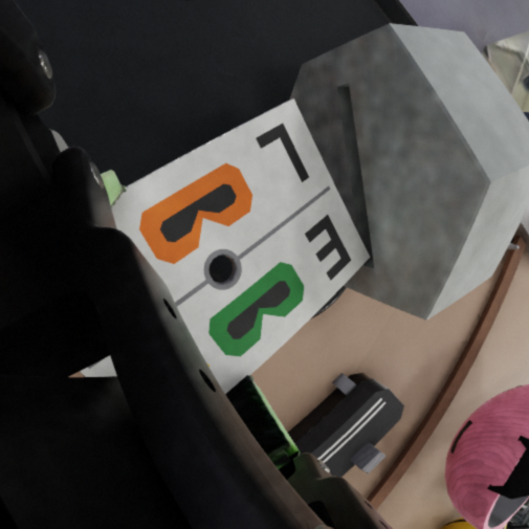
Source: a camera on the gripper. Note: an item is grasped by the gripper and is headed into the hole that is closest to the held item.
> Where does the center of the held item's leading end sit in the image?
[332, 183]
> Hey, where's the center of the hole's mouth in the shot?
[356, 178]
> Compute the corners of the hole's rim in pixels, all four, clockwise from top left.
[337, 86], [348, 82], [374, 268], [362, 264]
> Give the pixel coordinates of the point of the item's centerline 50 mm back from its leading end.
[233, 260]
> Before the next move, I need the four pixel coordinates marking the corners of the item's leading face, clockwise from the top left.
[290, 100], [294, 98], [370, 256], [365, 256]
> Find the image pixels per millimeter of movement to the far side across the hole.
1.4
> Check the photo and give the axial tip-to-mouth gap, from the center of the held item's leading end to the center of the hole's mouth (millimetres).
11.9 mm
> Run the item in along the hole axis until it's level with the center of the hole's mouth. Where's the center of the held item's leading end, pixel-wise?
[356, 177]
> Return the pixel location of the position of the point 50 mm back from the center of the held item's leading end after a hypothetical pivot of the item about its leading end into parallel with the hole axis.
[206, 210]
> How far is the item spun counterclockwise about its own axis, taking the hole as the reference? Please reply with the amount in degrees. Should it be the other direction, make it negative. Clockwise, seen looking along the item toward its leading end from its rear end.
3
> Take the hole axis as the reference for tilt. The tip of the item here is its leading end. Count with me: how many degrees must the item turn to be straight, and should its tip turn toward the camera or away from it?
8 degrees, toward the camera.
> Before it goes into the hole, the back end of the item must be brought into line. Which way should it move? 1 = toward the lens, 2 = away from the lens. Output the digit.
2
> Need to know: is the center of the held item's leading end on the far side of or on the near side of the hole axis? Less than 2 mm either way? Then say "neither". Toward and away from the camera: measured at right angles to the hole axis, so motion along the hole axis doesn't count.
neither
